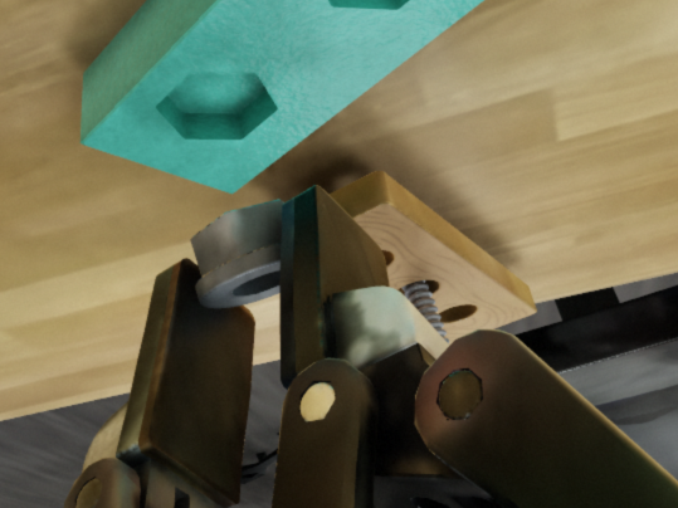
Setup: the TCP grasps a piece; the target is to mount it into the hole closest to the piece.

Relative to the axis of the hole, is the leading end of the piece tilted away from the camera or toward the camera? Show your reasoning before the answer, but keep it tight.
Leading end at [243, 224]
10 mm back along its center line: [260, 274]
If it were straight, that would be at [249, 273]
The difference has a component of 4.4 px away from the camera
At about 2.45 px/mm, that's 4.4 / 2.45 = 1.8 mm
Its rear end leans asin(1.8 / 10) = 10° that way, so its leading end points toward the camera
Answer: Toward
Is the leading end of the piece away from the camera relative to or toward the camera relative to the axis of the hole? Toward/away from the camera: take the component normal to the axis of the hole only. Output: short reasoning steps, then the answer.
Leading end at [243, 224], hole at [217, 108]
Gap along the axis ≈ 23.9 mm
Pushed straight in, it lands at [231, 123]
Its miss has a component of 16.9 px away from the camera
Scale that way ≈ 2.97 px/mm
Offset = 16.9 / 2.97 = 5.7 mm
Answer: Away
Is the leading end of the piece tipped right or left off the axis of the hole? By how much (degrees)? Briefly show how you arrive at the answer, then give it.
Leading end at [243, 224]
10 mm back along its center line: [260, 274]
If it were straight, that would be at [249, 273]
The difference has a component of 11.4 px right
At about 5.55 px/mm, that's 11.4 / 5.55 = 2.1 mm
Its rear end leans asin(2.1 / 10) = 12° that way, so its leading end points left
Answer: 12° left
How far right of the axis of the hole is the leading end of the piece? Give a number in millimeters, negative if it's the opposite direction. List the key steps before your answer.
Leading end at [243, 224], hole at [217, 108]
Gap along the axis ≈ 23.9 mm
Pushed straight in, it lands at [231, 123]
Its miss has a component of 12.2 px right
Scale that way ≈ 4.86 px/mm
Offset = 12.2 / 4.86 = 2.5 mm
Answer: 2.5
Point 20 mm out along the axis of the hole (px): [226, 192]
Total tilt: 16°
